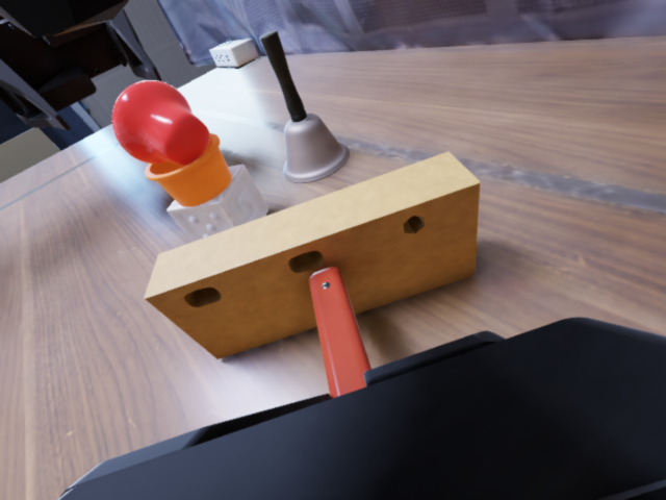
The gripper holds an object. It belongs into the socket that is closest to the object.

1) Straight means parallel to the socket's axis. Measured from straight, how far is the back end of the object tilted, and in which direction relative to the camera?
4°, toward the camera

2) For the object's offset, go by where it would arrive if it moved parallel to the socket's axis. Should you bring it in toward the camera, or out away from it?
In toward the camera

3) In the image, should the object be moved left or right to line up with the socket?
Left

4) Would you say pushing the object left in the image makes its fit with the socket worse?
No

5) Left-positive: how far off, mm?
-8.0 mm
